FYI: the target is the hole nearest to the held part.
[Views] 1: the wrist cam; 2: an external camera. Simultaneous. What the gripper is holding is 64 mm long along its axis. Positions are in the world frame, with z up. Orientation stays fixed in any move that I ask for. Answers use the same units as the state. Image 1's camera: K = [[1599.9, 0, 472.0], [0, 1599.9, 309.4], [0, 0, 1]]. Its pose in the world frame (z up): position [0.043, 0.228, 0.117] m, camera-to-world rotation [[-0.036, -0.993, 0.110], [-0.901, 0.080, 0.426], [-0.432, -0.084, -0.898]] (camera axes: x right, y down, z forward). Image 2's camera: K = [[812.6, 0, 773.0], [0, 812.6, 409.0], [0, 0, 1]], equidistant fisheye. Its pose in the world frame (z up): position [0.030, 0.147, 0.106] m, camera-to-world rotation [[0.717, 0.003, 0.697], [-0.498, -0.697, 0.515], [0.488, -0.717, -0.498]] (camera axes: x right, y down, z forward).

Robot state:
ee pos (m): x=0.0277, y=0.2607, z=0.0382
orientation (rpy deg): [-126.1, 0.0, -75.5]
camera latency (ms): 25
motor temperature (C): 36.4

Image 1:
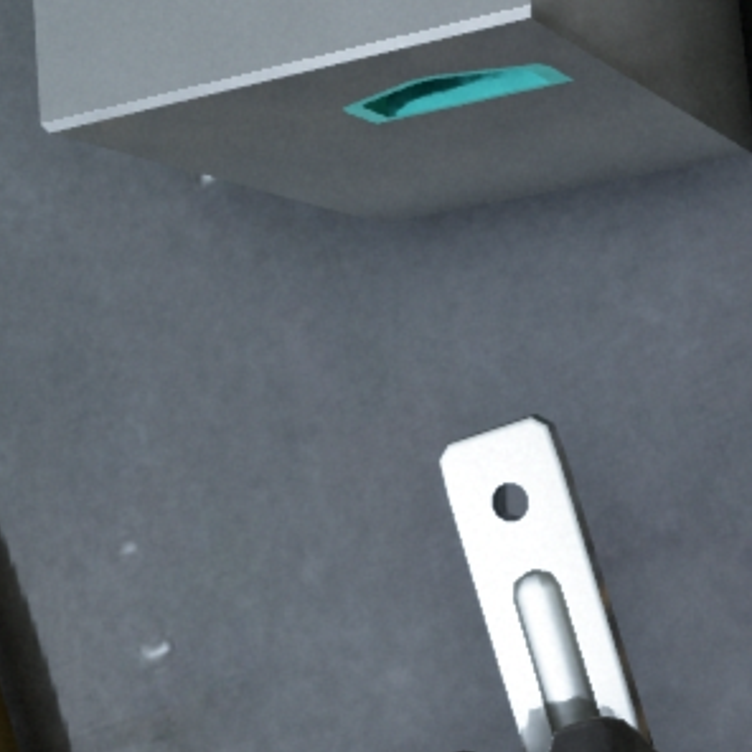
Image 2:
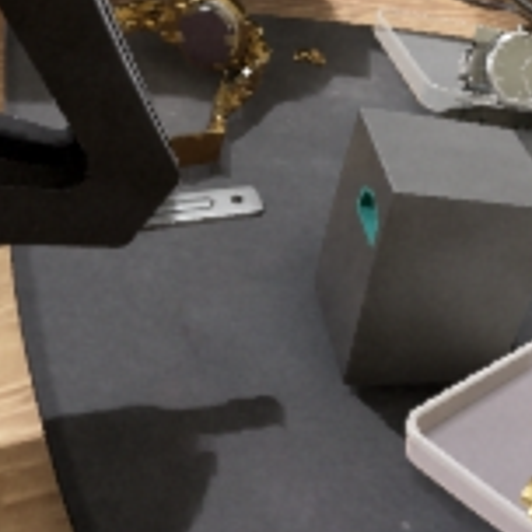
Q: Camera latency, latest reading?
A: 25 ms

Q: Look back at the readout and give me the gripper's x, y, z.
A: x=0.0277, y=0.2607, z=0.0382

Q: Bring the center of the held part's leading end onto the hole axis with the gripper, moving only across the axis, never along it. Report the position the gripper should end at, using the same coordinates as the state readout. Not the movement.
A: x=0.0276, y=0.2622, z=0.0368
